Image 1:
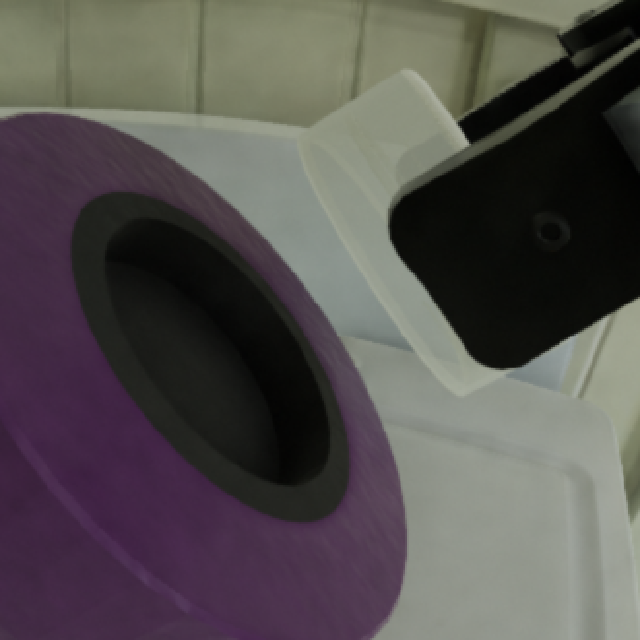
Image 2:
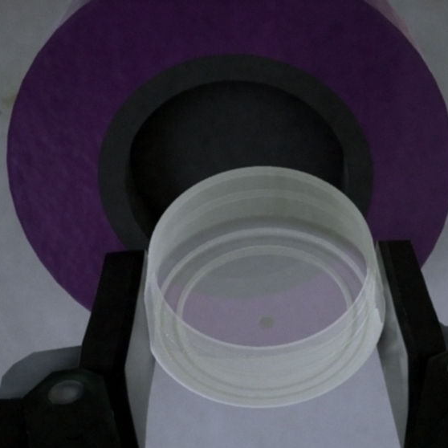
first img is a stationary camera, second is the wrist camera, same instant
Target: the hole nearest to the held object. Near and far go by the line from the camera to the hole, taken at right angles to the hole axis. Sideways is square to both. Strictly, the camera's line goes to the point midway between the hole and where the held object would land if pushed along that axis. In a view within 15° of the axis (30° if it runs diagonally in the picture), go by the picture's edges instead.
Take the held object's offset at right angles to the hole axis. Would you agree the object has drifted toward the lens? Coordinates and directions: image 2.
No
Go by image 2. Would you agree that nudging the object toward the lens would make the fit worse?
No
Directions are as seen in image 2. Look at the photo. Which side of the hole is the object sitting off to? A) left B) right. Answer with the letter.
B
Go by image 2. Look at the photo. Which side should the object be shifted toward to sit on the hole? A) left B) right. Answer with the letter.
A
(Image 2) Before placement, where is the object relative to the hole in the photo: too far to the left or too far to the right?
It's too far to the right.
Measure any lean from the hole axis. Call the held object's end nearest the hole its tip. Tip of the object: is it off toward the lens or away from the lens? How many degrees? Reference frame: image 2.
Toward the lens, 3°
